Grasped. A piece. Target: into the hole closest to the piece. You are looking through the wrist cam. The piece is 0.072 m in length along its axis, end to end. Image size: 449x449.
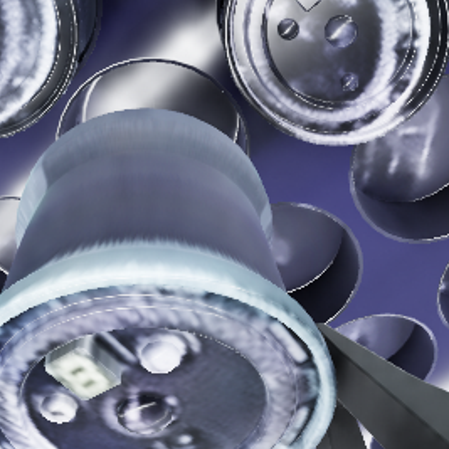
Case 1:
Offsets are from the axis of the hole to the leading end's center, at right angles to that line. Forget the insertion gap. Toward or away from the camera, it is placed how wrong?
Too much toward the camera
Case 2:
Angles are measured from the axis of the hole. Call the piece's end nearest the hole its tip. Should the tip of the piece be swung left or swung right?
It should be swung right.
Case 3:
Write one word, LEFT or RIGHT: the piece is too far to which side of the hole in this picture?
RIGHT
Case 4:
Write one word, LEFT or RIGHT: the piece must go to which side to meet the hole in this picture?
LEFT
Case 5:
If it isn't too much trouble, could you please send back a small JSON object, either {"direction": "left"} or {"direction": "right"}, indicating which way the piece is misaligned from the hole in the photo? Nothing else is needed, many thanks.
{"direction": "right"}
